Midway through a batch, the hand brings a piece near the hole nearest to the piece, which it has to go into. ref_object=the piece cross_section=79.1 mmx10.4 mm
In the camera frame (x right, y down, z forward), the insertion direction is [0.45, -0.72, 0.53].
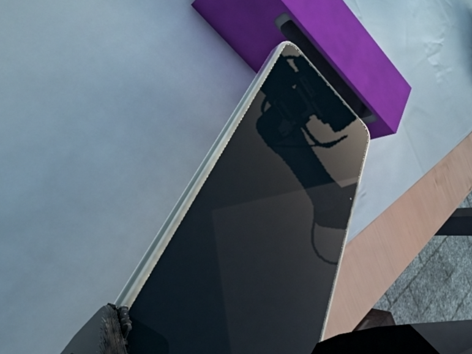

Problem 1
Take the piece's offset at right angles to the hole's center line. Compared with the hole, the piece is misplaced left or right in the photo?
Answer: Right
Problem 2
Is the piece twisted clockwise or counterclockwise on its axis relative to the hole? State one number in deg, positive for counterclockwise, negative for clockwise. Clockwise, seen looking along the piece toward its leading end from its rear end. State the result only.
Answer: 0
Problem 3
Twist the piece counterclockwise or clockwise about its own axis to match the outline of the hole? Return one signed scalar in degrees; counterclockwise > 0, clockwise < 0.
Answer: 0
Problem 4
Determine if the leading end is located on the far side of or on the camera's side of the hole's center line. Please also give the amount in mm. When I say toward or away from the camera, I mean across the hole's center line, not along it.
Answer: 3.0 mm to the camera's side
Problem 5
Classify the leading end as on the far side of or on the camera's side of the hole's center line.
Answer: Camera's side
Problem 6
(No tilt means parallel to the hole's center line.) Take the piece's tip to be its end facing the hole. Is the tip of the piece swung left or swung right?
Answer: It's swung left.
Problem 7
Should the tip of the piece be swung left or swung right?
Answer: It should be swung right.
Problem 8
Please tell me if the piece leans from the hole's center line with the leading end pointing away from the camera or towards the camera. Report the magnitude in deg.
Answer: 8° away
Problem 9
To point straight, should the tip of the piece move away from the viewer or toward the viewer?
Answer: toward
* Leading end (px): [326, 89]
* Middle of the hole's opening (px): [327, 72]
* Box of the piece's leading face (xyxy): [280, 39, 369, 133]
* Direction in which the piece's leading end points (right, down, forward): [0.36, -0.67, 0.65]
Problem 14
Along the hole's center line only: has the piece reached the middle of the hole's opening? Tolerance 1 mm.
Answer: No
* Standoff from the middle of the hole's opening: 15.3 mm
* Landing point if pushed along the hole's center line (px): [335, 72]
